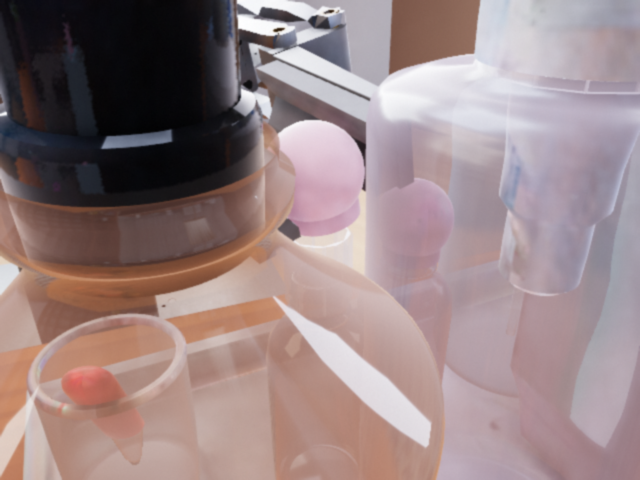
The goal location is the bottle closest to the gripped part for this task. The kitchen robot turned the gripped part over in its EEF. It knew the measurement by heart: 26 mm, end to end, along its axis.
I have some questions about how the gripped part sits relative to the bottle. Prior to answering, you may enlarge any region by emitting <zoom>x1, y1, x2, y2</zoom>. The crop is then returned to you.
<zoom>240, 110, 430, 300</zoom>
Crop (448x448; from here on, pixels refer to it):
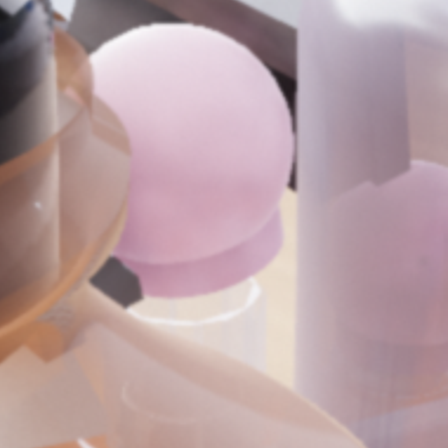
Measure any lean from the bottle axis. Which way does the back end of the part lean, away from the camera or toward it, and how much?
Toward the camera, 6 degrees.
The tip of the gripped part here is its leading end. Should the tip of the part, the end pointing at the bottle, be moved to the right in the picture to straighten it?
No
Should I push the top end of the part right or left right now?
Right
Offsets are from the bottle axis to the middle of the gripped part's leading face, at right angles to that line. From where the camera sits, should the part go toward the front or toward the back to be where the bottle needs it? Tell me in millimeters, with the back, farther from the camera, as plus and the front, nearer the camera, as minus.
-1 mm
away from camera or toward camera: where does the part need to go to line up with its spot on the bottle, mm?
toward camera, 1 mm
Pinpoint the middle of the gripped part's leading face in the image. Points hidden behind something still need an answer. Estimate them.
(199, 250)
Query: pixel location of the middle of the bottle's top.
(183, 289)
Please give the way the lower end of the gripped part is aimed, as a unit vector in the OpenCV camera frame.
[0.22, 0.82, 0.53]
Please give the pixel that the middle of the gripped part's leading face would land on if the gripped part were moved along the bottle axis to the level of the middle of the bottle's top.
(199, 285)
